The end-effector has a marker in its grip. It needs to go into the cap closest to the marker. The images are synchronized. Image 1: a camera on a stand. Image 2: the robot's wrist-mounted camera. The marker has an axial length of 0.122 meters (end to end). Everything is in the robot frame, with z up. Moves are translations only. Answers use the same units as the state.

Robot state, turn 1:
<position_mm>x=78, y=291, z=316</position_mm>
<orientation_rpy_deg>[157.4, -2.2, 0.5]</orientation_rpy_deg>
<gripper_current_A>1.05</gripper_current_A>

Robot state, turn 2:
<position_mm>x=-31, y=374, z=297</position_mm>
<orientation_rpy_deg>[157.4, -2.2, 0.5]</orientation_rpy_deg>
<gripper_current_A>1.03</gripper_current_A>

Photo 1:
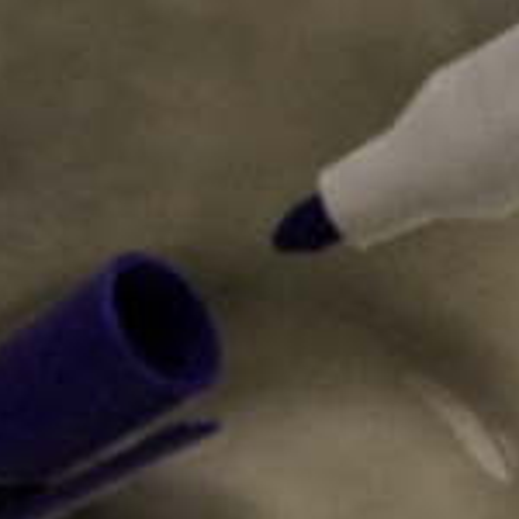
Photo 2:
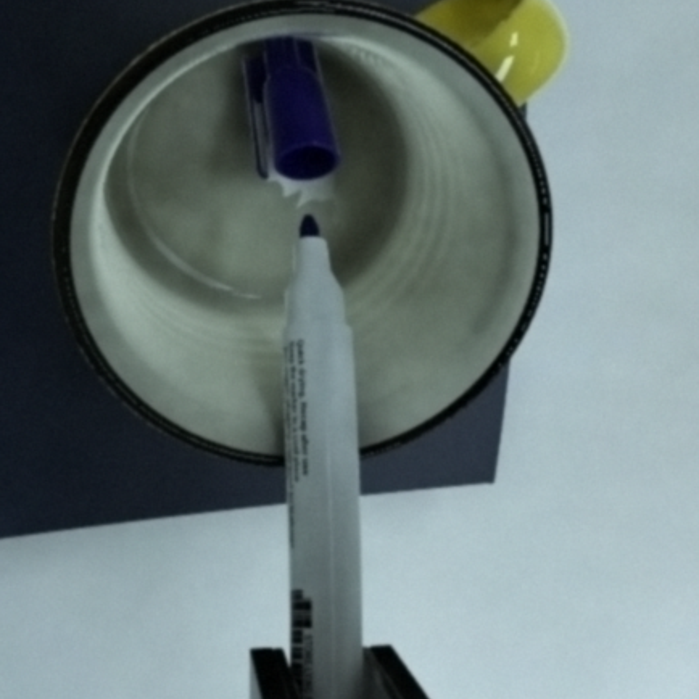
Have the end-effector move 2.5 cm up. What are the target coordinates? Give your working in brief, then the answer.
Now at x=-31, y=374, z=297
Move by x=0, y=0, z=25
x: -31 + 0 = -31
y: 374 + 0 = 374
z: 297 + 25 = 322
=> x=-31, y=374, z=322

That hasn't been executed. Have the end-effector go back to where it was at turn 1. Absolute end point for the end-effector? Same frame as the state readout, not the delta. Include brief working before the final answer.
Now at x=-31, y=374, z=297
Move by x=109, y=-83, z=19
x: -31 + 109 = 78
y: 374 - 83 = 291
z: 297 + 19 = 316
=> x=78, y=291, z=316
